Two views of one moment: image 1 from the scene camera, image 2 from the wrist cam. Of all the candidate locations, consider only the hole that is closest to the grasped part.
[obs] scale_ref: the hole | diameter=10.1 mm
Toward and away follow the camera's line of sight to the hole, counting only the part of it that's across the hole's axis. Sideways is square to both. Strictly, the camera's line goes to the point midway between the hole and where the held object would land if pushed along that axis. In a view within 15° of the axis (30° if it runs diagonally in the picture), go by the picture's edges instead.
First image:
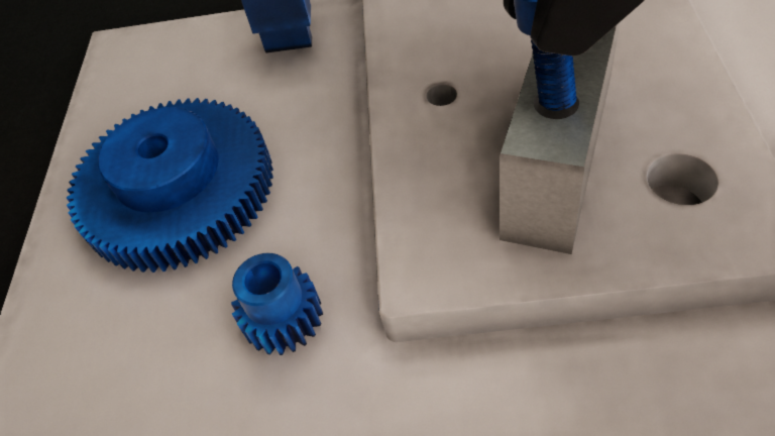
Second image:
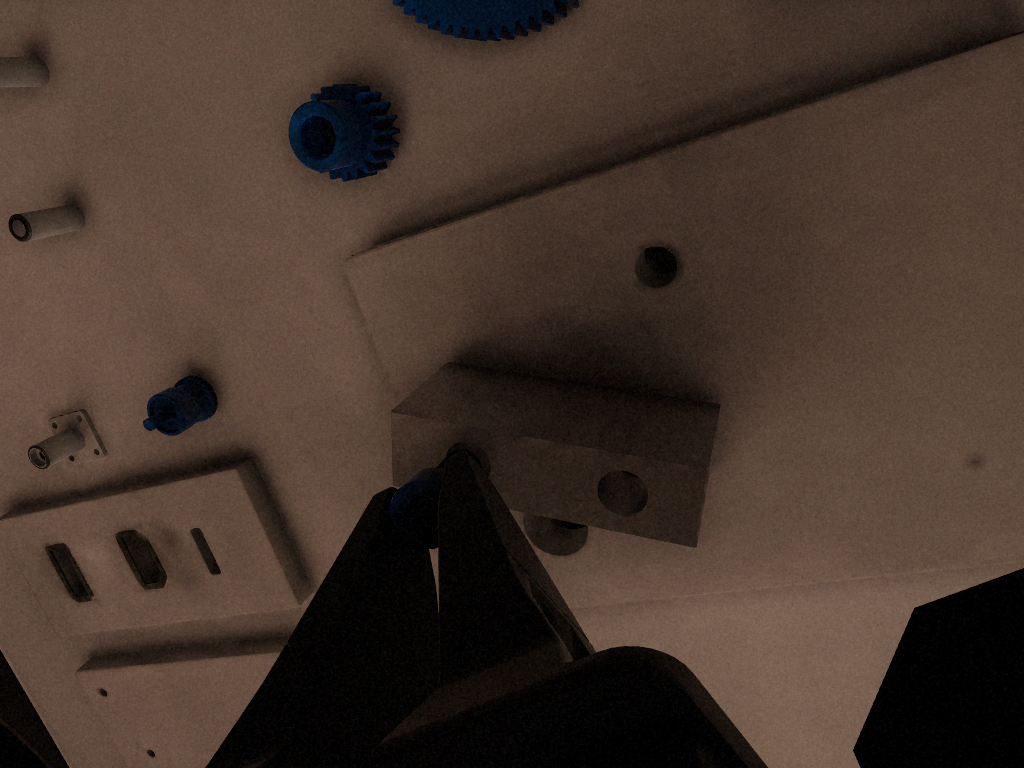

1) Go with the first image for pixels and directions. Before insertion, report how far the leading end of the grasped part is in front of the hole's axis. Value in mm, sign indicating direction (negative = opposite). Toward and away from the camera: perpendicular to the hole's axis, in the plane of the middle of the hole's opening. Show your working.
The first image: leading end at (557,100), hole at (556,103)
The second image: leading end at (463,467), hole at (467,463)
Let g be the gap along the axis, d the offset away from the first image's camera, and s the offset to the right in the first image
s ≈ 0.3 mm
In the first image it looks 0.6 mm out along the axis: 0.72 g + 0.69 d = 0.6
In the second image it looks 1.3 mm out along the axis: 0.56 g - 0.53 d + 0.64 s = 1.3
Solving: g = 1.4 mm, d = -0.6 mm
So: 0.6
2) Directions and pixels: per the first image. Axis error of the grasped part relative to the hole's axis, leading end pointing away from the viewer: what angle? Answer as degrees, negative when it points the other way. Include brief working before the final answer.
Leading end at (557,100)
10 mm back along its center line: (553,62)
If it were straight, that would be at (561,66)
The difference has a component of 4.0 px away from the viewer
At about 3.15 px/mm, that's 4.0 / 3.15 = 1.3 mm
Its back end leans asin(1.3 / 10) = 7° that way, so its leading end points toward the viewer
So: -7
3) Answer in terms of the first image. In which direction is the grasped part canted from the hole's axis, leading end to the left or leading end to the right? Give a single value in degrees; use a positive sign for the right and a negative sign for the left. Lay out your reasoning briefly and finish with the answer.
Leading end at (557,100)
10 mm back along its center line: (553,62)
If it were straight, that would be at (561,66)
The difference has a component of 7.9 px to the left
At about 4.79 px/mm, that's 7.9 / 4.79 = 1.6 mm
Its back end leans asin(1.6 / 10) = 9° that way, so its leading end points to the right
So: 9
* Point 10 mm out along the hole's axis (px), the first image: (559,69)
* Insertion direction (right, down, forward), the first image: [0.13, 0.60, 0.79]
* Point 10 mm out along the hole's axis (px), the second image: (450,485)
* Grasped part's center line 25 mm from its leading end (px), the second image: (428,509)
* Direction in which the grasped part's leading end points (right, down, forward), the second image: [0.19, -0.19, 0.96]
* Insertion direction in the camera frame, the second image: [0.31, -0.35, 0.89]
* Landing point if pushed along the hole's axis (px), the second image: (465,464)
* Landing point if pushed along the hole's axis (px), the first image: (557,105)
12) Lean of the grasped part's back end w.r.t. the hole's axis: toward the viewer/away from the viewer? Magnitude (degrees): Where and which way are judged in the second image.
Toward, 12°
